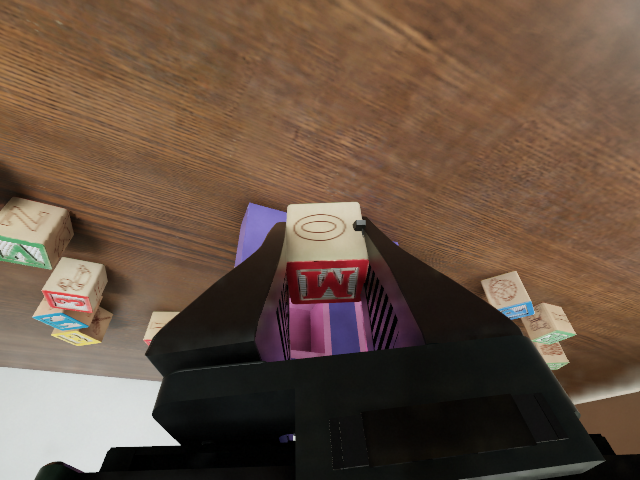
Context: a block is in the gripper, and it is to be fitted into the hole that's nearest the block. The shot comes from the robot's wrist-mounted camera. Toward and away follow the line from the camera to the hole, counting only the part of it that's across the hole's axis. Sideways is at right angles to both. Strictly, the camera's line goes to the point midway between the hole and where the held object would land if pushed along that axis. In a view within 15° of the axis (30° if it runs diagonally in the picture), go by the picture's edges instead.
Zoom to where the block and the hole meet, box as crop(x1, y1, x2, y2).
crop(250, 180, 430, 360)
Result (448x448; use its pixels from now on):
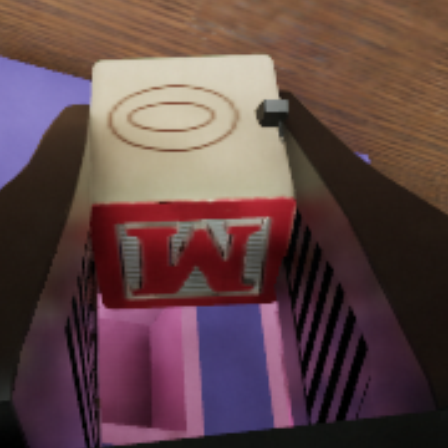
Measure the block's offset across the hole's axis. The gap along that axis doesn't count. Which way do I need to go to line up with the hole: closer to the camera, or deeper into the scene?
Closer to the camera.
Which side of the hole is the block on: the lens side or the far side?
the far side
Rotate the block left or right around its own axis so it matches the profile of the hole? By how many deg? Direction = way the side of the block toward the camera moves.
right, 1°
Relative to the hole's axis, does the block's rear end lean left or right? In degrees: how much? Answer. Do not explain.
left, 21°
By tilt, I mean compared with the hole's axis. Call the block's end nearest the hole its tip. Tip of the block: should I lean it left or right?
Left.
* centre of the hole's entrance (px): (114, 348)
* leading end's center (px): (187, 234)
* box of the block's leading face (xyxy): [103, 166, 280, 311]
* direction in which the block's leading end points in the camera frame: [0.02, 0.65, 0.76]
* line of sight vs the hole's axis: 31°
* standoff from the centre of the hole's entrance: 37.5 mm
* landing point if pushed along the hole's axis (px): (114, 322)
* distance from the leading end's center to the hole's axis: 6.0 mm
